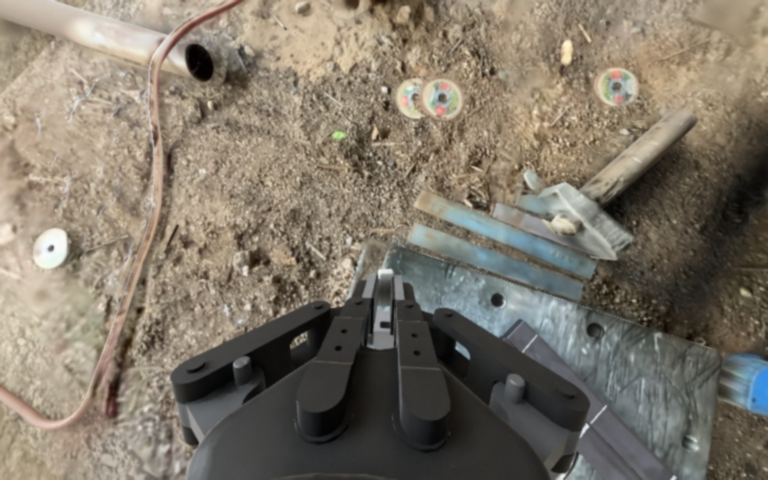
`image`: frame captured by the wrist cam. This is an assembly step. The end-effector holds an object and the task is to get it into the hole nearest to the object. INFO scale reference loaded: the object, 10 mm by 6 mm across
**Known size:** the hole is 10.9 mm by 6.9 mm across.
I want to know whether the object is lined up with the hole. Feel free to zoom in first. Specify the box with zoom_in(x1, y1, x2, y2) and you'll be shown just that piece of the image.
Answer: zoom_in(330, 260, 430, 360)
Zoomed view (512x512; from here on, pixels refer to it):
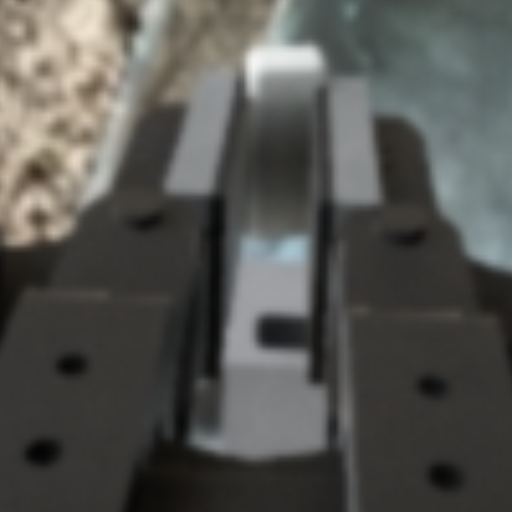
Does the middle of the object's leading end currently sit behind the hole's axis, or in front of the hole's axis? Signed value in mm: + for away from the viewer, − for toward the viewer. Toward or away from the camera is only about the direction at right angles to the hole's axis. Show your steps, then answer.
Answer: Leading end at [279, 229], hole at [293, 332]
Gap along the axis ≈ 25.7 mm
Pushed straight in, it lands at [272, 371]
Its miss has a component of 39.7 px toward the viewer
Scale that way ≈ 4.97 px/mm
Offset = 39.7 / 4.97 = 8.0 mm
Answer: -8.0
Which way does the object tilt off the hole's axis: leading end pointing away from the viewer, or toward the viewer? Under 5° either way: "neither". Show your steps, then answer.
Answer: Leading end at [279, 229]
20 mm back along its center line: [284, 106]
If it were straight, that would be at [285, 106]
The difference has a component of 0.1 px toward the viewer
At about 4.21 px/mm, that's 0.1 / 4.21 = 0.0 mm
Its back end leans asin(0.0 / 20) = 0° that way
Answer: neither
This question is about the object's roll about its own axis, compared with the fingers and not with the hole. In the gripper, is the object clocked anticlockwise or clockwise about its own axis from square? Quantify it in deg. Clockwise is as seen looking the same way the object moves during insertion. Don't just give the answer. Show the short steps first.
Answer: Across its leading end, its midline runs from [243, 232] to [314, 226]
Square in the fingers, that would run from [243, 227] to [315, 231]
So it's rolled about 13° anticlockwise
Answer: anticlockwise, 13°
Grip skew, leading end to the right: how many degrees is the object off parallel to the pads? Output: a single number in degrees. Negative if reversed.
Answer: 0
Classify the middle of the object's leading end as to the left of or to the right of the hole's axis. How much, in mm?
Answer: left, 2.9 mm
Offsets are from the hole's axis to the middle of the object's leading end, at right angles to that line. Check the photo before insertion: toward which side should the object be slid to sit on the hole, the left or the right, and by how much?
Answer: The right, 2.9 mm
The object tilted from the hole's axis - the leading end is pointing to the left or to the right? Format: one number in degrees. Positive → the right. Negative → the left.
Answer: 0
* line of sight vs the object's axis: 51°
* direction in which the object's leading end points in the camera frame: [-0.03, 0.92, 0.39]
